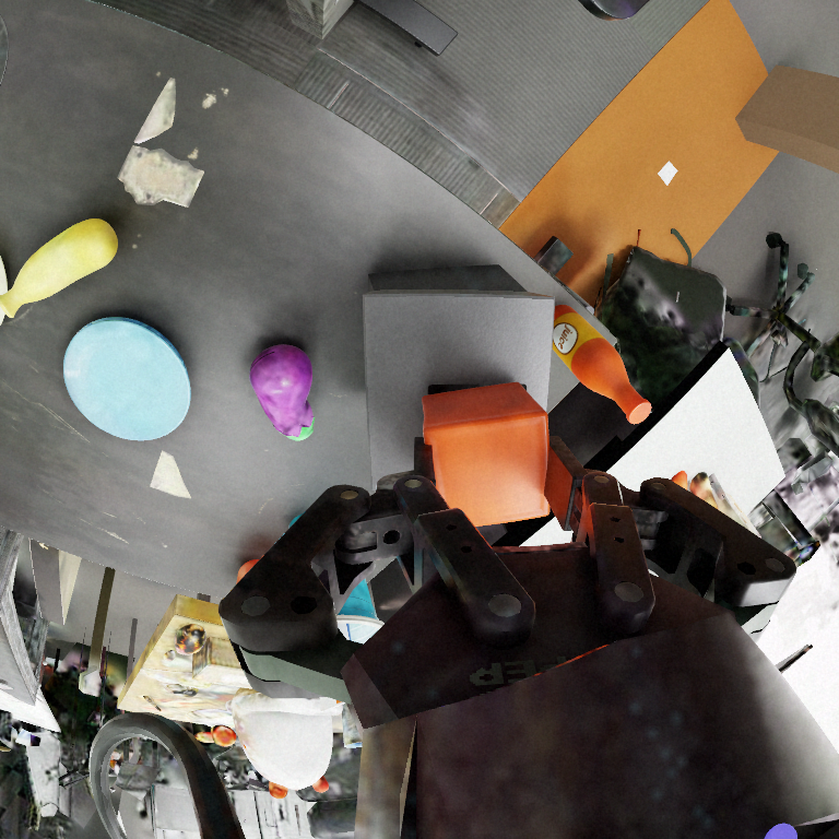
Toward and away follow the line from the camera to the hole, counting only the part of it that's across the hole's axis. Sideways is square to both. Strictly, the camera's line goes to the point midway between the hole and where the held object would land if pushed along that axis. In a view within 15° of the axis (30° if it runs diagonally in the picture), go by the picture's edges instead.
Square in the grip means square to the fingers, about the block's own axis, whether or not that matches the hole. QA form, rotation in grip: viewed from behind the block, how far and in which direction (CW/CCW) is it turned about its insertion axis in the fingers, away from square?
8° CCW
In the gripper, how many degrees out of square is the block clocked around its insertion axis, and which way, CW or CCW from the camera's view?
8° CCW
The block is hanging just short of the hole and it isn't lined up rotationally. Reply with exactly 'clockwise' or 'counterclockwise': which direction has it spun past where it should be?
counterclockwise
